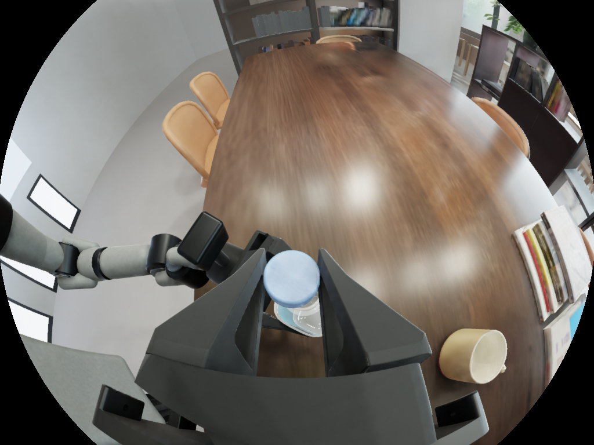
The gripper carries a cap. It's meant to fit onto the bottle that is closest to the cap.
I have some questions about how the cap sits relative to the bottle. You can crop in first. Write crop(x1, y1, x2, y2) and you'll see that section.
crop(250, 230, 350, 330)
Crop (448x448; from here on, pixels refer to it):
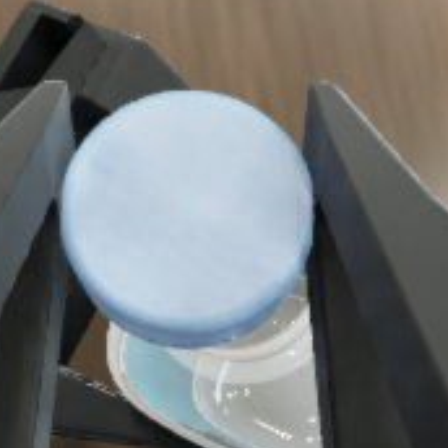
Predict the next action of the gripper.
Swing the cap's tail end 9 deg to the left, pivoting on its leading end. Move the cap 4.1 mm to the right and 1.6 mm toward the bottom of the picture. Then guide it straight on.
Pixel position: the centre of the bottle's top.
[230, 263]
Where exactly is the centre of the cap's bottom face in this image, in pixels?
[188, 236]
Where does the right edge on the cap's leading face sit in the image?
[304, 236]
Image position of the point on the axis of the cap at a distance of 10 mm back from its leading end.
[187, 217]
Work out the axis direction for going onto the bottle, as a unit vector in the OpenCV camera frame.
[0.15, 0.50, 0.85]
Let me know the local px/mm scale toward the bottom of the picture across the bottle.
6.8
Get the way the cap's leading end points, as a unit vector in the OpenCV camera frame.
[-0.01, 0.51, 0.86]
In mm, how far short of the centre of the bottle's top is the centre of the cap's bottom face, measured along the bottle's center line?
Unclear when looking along the axis: roughly 5 to 19 mm. A look from the side would help.
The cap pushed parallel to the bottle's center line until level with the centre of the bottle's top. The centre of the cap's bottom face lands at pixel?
[201, 253]
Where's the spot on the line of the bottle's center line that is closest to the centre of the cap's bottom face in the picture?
[219, 247]
